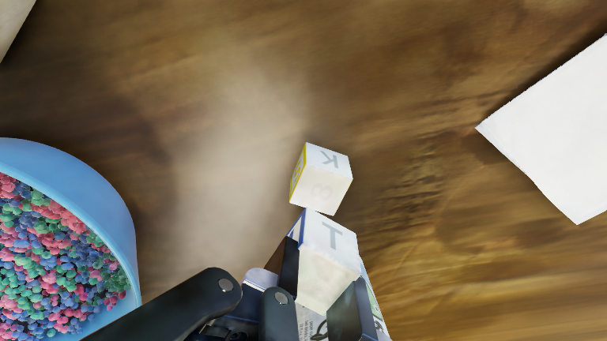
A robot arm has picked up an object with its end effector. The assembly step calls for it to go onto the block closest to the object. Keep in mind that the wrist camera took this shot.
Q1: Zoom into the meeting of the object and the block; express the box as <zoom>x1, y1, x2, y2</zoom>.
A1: <zoom>230, 140, 420, 330</zoom>
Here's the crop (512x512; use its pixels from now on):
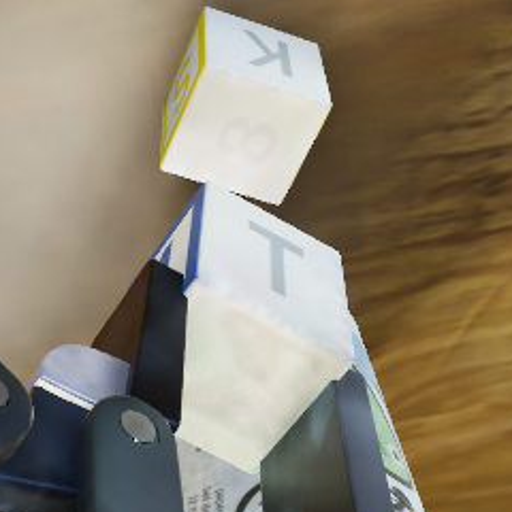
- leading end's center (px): (232, 270)
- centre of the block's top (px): (244, 138)
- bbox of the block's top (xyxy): [157, 62, 335, 208]
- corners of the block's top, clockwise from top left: (205, 62), (335, 104), (280, 208), (157, 171)
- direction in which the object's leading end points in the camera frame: [0.05, -0.40, 0.92]
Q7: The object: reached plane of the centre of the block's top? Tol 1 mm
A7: no
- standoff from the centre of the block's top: 34.7 mm
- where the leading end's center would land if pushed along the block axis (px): (226, 166)
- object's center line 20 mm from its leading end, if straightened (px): (236, 348)
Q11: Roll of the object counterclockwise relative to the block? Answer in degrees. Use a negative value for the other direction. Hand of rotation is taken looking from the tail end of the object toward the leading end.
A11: -10
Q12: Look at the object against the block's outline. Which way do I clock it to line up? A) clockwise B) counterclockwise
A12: B
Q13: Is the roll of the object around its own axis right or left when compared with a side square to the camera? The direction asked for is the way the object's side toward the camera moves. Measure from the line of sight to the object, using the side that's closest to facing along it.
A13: right
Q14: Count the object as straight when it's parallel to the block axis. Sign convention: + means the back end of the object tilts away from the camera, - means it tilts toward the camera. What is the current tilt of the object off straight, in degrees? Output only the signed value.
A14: -7
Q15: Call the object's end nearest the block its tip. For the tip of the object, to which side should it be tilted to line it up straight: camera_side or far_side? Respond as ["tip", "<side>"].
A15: ["tip", "camera_side"]
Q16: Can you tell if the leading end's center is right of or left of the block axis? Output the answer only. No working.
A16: left
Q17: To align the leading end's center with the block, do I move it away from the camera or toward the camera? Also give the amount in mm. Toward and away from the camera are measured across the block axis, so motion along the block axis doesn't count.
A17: toward, 6.9 mm
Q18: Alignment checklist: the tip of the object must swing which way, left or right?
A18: left
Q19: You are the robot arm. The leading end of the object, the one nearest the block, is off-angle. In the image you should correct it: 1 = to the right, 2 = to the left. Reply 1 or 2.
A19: 2
